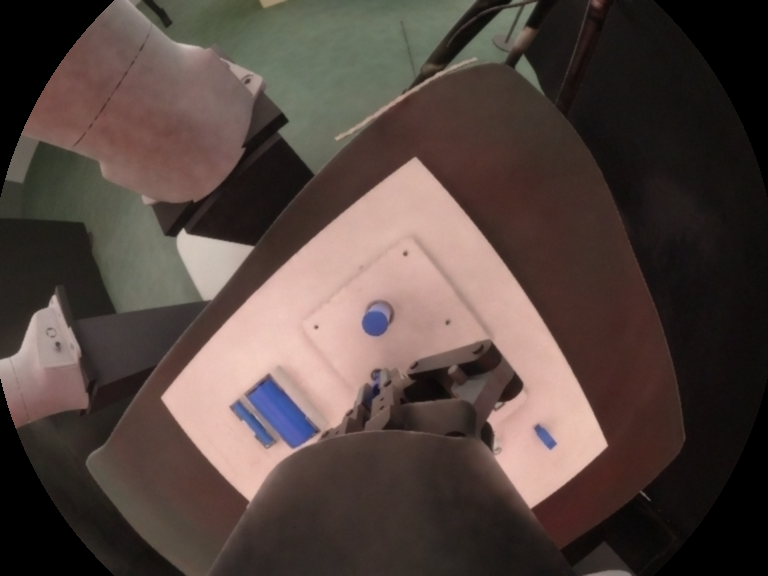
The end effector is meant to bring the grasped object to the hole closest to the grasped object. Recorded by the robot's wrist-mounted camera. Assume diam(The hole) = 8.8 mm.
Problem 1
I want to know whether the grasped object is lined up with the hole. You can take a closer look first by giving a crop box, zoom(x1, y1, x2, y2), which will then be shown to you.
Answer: zoom(330, 320, 430, 420)
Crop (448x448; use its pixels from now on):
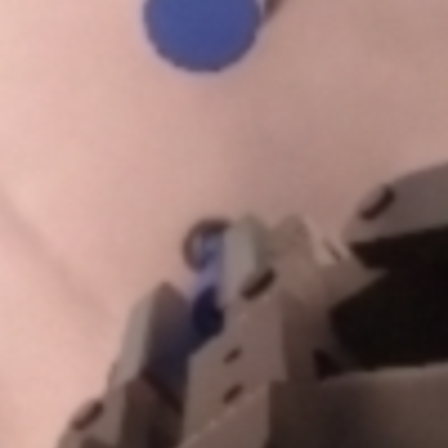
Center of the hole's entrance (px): (218, 250)
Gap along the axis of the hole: 1.8 mm
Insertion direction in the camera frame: [0.05, -0.05, 1.00]
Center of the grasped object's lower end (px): (222, 252)
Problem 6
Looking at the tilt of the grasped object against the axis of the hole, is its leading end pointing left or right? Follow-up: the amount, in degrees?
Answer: Can't tell exactly from this view: somewhere between 14° left and 48° right. I'd look again from closer, or from another side.
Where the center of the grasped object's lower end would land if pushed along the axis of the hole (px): (223, 248)
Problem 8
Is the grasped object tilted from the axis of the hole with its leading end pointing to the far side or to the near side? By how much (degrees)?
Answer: Hard to tell from this view: probably between 41° to the near side and 22° to the far side. A closer look or another angle would help.
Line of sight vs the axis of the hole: 22°
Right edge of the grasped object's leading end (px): (245, 255)
